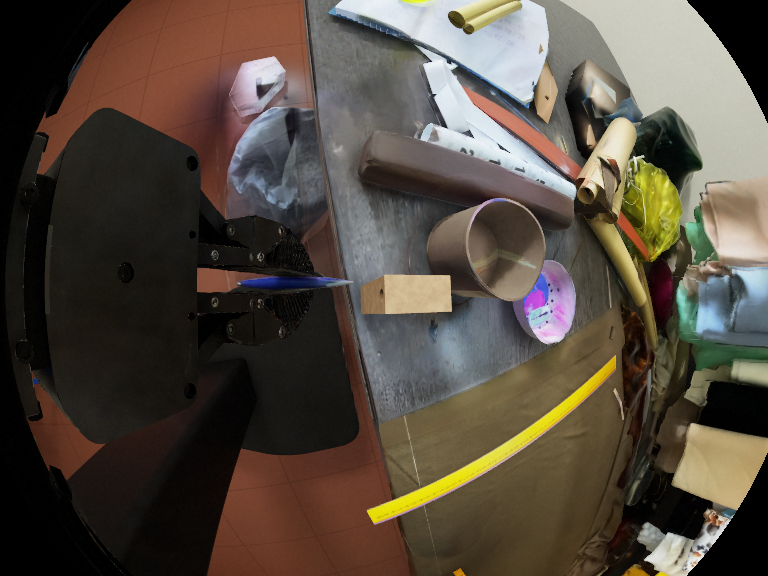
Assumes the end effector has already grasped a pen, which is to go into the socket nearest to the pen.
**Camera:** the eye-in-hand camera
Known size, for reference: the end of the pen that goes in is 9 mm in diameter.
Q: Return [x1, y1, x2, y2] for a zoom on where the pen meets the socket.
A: [300, 250, 410, 360]
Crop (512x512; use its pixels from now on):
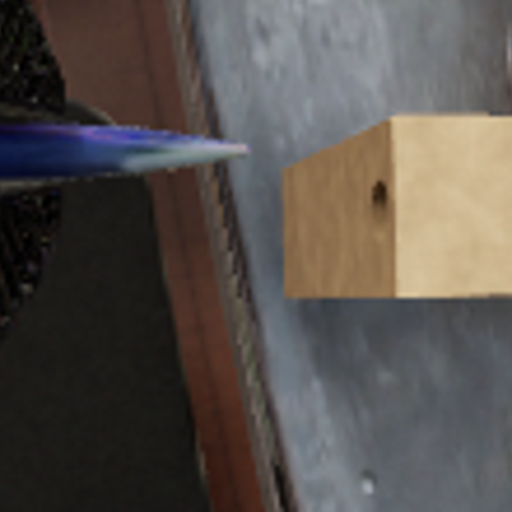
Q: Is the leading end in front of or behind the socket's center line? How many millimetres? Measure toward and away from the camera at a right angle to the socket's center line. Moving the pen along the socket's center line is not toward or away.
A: Unclear from this view: probably between 7.0 mm in front and 4.0 mm behind. A closer look or another angle would help.
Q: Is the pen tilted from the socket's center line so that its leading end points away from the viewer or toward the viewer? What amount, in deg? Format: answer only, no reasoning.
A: Toward, 5°
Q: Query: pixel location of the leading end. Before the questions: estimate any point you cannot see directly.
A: (250, 150)
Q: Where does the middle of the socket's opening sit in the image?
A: (380, 211)
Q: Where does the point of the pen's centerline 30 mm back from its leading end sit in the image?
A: (55, 151)
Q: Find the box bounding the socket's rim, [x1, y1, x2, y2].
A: [371, 179, 389, 244]
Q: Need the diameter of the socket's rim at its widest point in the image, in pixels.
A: 65 px
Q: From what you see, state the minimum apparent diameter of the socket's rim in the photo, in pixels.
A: 17 px
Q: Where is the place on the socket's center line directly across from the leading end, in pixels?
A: (248, 213)
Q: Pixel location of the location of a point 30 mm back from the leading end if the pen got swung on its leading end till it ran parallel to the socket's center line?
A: (55, 150)
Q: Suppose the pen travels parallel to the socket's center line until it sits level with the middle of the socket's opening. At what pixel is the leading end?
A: (382, 150)
